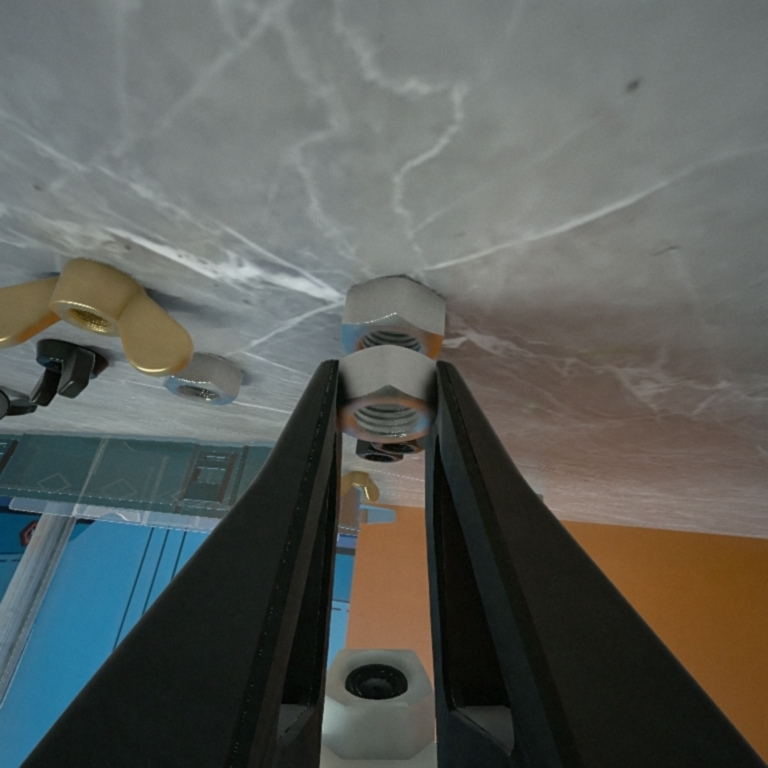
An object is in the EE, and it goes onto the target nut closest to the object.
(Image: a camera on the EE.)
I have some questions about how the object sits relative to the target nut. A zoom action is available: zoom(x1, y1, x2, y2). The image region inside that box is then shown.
zoom(310, 260, 480, 430)
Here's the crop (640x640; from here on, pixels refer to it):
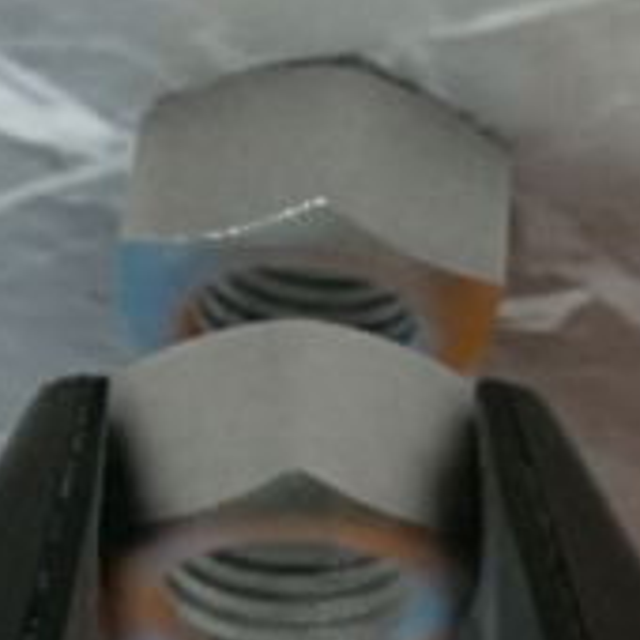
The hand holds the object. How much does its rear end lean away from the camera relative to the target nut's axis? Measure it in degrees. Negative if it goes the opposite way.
-9
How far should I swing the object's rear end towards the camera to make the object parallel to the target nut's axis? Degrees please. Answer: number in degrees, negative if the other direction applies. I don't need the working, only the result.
-9
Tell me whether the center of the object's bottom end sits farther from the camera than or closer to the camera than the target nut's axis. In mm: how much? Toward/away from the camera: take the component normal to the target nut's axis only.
farther, 0.2 mm
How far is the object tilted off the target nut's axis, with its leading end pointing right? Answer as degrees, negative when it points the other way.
-5
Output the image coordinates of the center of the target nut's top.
(301, 337)
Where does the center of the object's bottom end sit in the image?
(289, 435)
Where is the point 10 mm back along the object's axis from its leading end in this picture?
(288, 577)
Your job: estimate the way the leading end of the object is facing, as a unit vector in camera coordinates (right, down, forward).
[0.01, -0.84, 0.54]
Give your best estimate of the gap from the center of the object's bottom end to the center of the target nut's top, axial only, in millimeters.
6.9 mm
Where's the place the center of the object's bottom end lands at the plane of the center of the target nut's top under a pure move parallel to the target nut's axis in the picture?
(299, 338)
